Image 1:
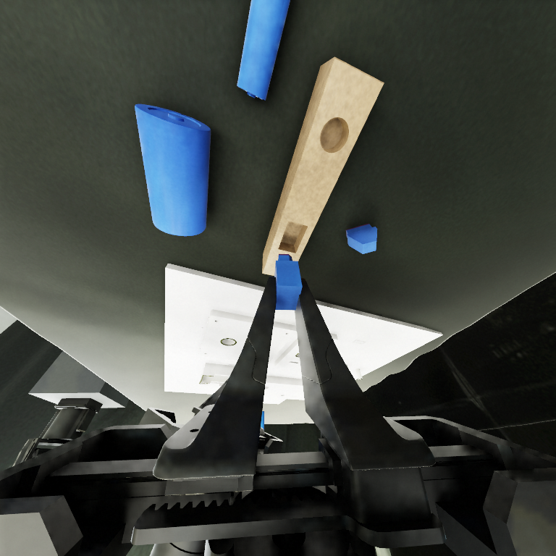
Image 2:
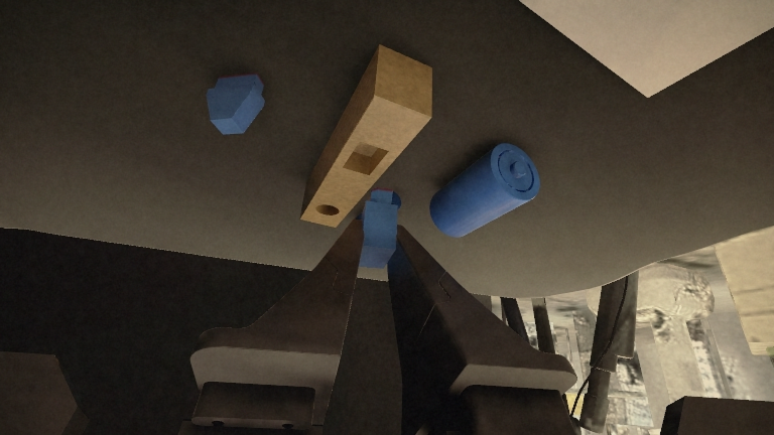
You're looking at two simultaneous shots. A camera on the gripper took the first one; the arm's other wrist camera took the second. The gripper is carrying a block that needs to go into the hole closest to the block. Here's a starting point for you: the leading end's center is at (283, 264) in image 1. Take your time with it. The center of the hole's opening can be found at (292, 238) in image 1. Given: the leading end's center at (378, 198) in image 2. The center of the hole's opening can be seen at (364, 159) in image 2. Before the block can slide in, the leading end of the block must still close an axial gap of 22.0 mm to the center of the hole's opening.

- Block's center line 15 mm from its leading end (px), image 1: (285, 282)
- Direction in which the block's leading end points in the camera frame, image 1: [-0.04, -0.73, 0.68]
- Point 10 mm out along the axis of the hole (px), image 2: (362, 178)
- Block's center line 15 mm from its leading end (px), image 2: (376, 230)
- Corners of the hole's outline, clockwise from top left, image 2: (359, 141), (389, 151), (369, 175), (342, 167)
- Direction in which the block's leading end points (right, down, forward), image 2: [0.05, -0.87, 0.48]
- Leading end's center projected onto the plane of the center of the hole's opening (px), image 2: (381, 155)
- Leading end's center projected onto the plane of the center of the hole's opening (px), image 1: (281, 244)
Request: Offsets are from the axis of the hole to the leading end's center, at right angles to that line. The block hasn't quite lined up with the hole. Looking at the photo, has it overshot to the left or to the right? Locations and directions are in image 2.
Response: It has overshot to the right.
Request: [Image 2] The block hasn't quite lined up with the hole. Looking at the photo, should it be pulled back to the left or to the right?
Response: It should be pulled back to the left.
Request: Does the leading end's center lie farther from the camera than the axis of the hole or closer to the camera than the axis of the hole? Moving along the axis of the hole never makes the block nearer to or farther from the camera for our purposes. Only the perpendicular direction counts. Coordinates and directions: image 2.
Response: Closer
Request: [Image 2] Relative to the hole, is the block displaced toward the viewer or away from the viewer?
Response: Toward the viewer
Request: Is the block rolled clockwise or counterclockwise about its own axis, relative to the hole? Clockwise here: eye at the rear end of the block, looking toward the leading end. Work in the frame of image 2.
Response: Counterclockwise
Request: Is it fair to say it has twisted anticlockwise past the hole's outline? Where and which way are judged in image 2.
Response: Yes
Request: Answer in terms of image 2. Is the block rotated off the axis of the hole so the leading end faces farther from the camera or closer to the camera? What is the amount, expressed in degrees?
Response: 3° farther
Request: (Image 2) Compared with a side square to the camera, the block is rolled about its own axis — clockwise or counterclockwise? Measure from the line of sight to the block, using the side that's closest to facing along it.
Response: Clockwise
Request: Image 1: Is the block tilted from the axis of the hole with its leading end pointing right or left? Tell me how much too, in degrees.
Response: 1° right
